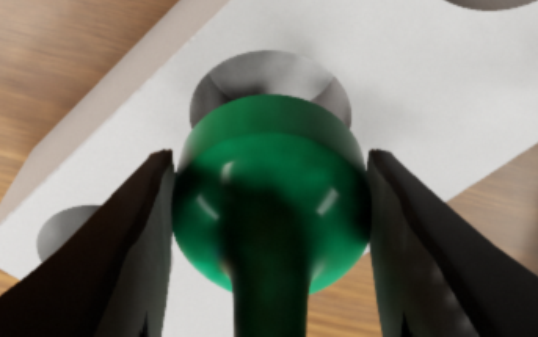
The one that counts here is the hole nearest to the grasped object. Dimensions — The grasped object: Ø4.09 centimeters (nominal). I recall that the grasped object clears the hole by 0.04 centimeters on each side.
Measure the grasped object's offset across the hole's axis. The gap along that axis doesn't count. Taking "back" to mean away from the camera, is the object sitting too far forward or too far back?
too far forward

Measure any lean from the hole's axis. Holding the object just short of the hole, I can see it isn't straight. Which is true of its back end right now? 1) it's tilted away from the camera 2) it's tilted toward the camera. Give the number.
2
